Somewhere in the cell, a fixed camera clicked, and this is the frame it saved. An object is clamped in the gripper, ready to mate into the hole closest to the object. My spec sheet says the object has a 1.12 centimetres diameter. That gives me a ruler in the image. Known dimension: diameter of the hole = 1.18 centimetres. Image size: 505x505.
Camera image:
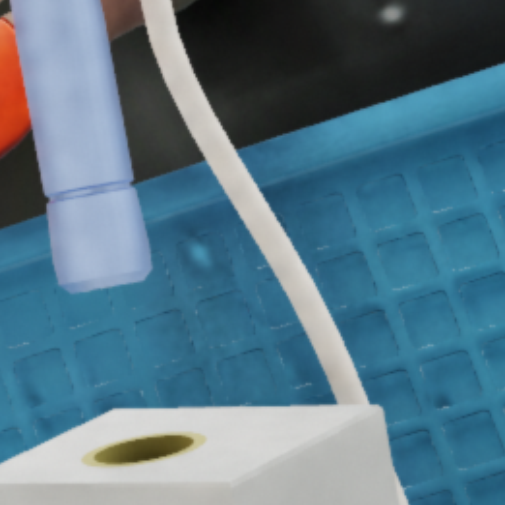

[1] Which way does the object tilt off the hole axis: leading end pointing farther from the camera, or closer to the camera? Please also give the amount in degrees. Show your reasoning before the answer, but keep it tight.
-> If it were straight, the object would be seen about 79° from end-on
It's seen about 90° from end-on
Its rear end leans 90 - 79 = 11° farther from the camera, so its leading end points closer to the camera
Final answer: 11 degrees closer

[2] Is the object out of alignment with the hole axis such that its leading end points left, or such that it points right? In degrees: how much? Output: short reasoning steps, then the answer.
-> Leading end at (107, 287)
30 mm back along its center line: (59, 29)
If it were straight, that would be at (61, 30)
The difference has a component of 1.0 px left
At about 8.8 px/mm, that's 1.0 / 8.8 = 0.1 mm
Its rear end leans asin(0.1 / 30) = 0° that way
Final answer: 0 degrees
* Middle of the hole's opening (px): (143, 449)
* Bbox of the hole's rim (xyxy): [93, 435, 193, 463]
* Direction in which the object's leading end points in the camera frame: [0.18, 0.98, -0.02]
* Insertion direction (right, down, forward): [0.18, 0.97, 0.17]
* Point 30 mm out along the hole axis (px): (98, 197)

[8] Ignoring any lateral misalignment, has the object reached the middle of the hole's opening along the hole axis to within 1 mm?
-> No
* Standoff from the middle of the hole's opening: 20.2 mm
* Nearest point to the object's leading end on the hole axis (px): (113, 280)
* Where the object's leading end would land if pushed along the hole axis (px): (138, 456)
